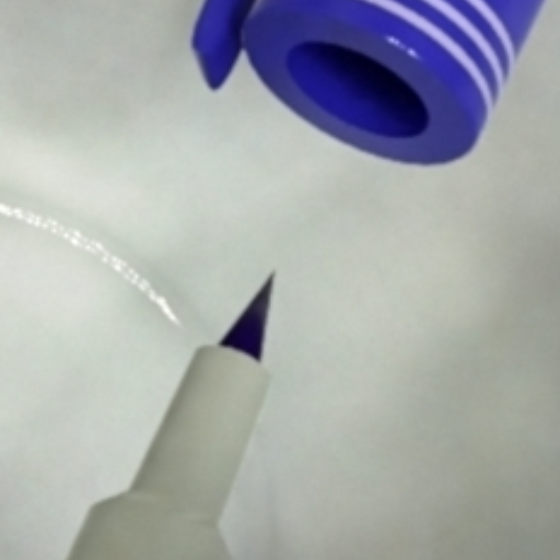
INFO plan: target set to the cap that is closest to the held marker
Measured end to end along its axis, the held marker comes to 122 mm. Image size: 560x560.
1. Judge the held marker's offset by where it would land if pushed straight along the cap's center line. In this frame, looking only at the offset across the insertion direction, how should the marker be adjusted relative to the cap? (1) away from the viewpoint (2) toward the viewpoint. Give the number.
2
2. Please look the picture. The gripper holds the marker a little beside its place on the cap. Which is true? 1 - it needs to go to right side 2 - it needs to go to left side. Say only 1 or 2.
2
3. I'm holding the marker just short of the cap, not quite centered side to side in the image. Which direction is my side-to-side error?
Rightward.
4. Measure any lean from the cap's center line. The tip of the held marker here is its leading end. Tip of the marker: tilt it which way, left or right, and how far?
4° to the right
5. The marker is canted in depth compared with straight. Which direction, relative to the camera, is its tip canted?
Away from the camera
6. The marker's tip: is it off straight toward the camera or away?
Away, by 5°.
